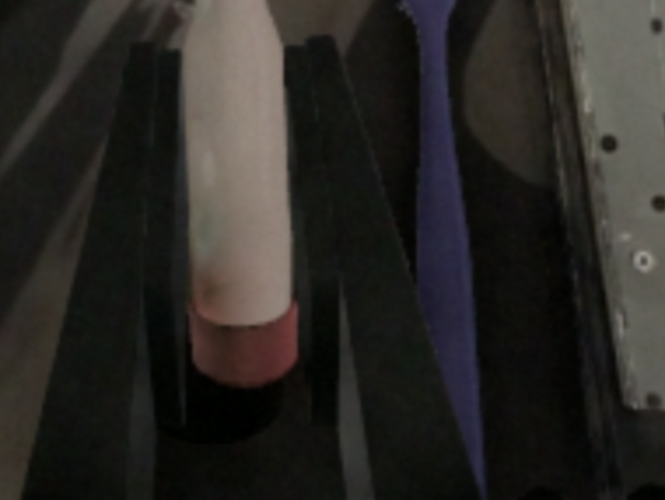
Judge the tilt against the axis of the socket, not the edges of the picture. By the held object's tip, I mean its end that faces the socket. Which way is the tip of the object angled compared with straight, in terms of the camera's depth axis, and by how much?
Toward the camera, 7°

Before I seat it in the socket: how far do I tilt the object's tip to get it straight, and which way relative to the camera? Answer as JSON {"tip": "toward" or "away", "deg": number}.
{"tip": "away", "deg": 7}

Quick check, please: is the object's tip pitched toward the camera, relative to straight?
Yes

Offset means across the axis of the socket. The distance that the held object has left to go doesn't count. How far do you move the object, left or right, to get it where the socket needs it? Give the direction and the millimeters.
4.5 mm left

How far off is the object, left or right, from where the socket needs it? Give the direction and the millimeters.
4.5 mm right

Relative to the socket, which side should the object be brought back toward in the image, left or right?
Left

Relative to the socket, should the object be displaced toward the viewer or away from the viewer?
Toward the viewer

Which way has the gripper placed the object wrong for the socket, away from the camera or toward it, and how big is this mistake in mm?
Away from the camera, 4.9 mm.
